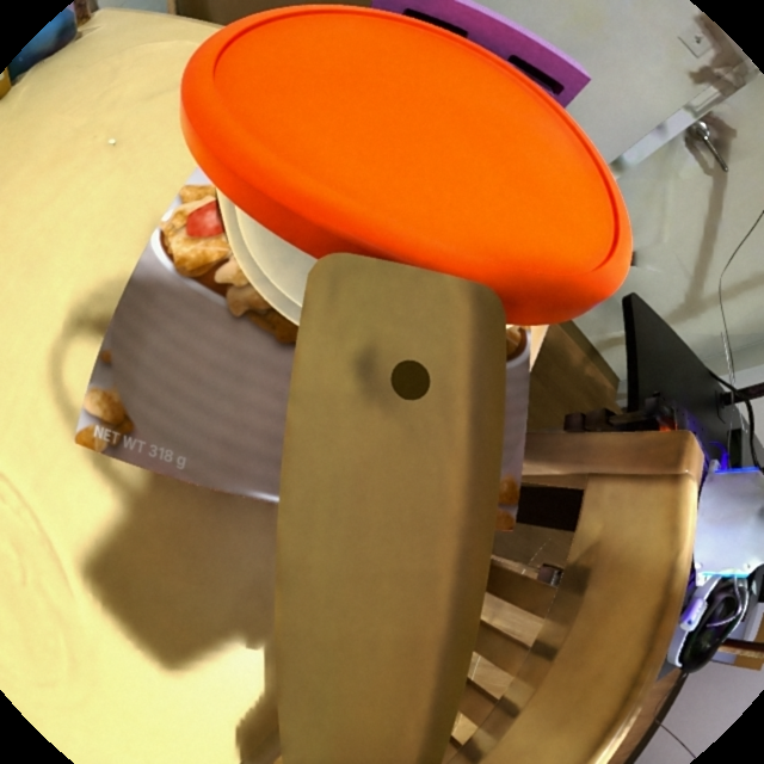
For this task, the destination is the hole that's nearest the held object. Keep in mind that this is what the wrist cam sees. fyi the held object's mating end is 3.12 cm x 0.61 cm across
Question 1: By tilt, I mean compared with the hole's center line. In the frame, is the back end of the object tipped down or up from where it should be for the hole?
down

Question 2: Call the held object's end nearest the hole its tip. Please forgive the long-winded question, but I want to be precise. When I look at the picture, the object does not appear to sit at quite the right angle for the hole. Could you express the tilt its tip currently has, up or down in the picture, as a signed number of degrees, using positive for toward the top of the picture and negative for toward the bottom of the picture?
+2°

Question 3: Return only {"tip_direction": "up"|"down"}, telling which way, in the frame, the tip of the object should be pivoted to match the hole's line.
{"tip_direction": "down"}

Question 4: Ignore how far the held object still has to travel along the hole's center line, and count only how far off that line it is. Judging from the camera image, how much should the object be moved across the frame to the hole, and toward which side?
13.2 mm toward the left

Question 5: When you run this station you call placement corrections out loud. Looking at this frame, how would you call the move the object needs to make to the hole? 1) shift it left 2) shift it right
1

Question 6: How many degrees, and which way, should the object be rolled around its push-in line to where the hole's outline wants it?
4° clockwise.

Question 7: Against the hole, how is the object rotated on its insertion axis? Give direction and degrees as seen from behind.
Anticlockwise 4°

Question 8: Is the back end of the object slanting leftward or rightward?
It slants rightward.
